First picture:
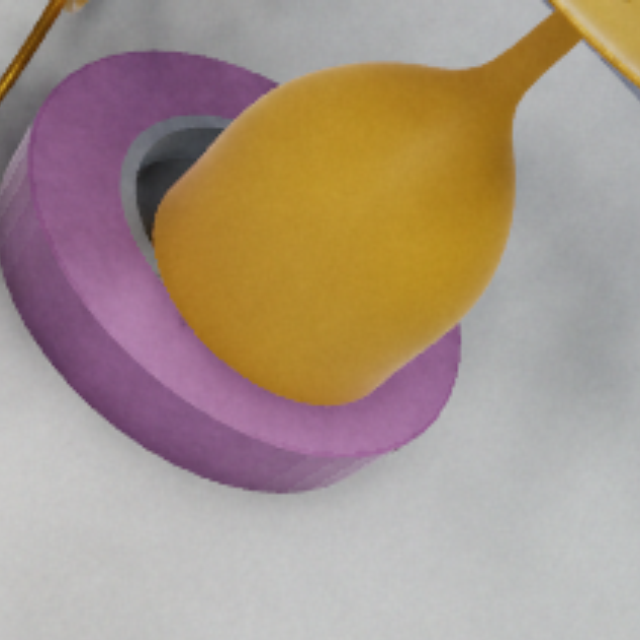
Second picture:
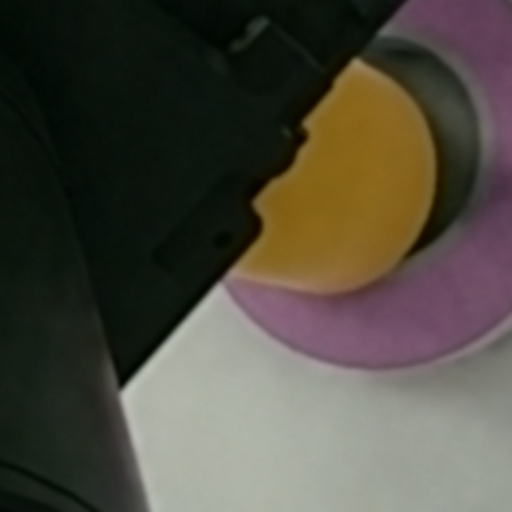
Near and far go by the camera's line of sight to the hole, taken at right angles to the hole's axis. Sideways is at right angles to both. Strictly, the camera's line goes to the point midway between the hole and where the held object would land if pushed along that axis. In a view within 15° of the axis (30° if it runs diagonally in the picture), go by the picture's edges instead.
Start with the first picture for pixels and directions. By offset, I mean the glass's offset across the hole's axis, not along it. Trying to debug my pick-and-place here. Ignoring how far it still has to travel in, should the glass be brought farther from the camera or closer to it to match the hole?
Farther

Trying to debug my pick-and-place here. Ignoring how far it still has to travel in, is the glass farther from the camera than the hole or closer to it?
Closer

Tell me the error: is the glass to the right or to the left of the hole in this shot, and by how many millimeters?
To the right, 13.1 millimeters

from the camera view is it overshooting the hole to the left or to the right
to the right

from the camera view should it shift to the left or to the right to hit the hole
to the left
